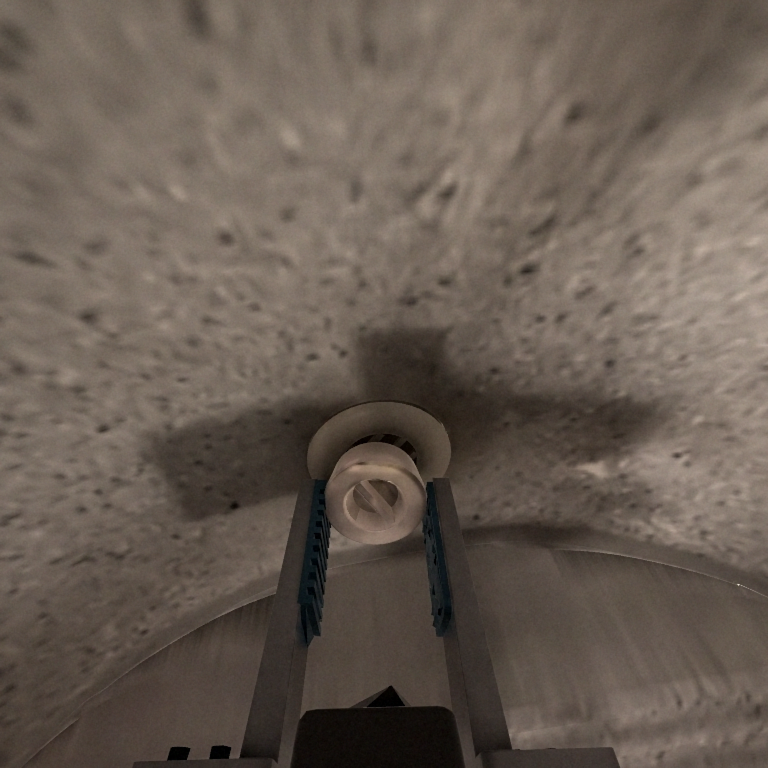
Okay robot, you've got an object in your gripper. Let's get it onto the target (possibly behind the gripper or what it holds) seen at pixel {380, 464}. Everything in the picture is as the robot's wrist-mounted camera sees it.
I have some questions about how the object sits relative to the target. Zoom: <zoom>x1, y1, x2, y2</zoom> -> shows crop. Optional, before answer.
<zoom>190, 340, 440, 590</zoom>
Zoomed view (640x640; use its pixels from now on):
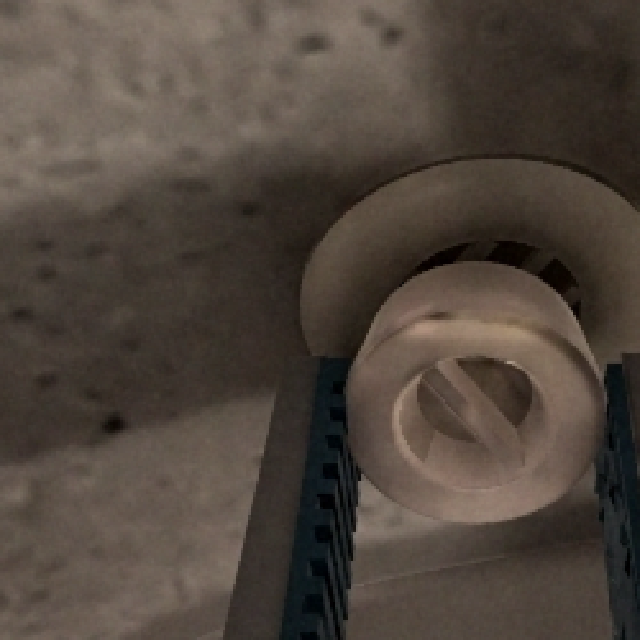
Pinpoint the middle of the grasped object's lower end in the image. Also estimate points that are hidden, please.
(475, 351)
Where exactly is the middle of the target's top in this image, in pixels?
(487, 318)
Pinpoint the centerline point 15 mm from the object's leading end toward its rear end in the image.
(474, 418)
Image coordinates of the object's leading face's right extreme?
(582, 343)
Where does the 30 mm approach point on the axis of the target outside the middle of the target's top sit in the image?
(506, 483)
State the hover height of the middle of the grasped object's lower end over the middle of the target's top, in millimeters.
7 mm
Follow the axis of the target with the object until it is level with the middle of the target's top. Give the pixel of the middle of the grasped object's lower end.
(472, 317)
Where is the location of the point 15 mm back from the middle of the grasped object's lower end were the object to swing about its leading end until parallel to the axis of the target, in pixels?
(483, 433)
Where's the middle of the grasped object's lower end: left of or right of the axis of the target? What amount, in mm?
Left, 2 mm
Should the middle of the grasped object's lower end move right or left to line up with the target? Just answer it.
Right
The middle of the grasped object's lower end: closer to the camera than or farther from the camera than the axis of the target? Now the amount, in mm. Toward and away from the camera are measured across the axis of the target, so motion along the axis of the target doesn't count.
Closer, 1 mm
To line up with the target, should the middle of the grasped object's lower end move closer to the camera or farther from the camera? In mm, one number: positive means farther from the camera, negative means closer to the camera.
1
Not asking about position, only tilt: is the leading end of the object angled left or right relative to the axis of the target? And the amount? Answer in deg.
Right, 3°
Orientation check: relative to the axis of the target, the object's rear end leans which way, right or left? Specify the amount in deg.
Left, 3°
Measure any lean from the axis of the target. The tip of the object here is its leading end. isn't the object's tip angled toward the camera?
no
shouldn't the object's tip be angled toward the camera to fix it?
yes
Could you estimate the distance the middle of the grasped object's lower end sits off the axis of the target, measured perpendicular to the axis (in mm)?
2 mm
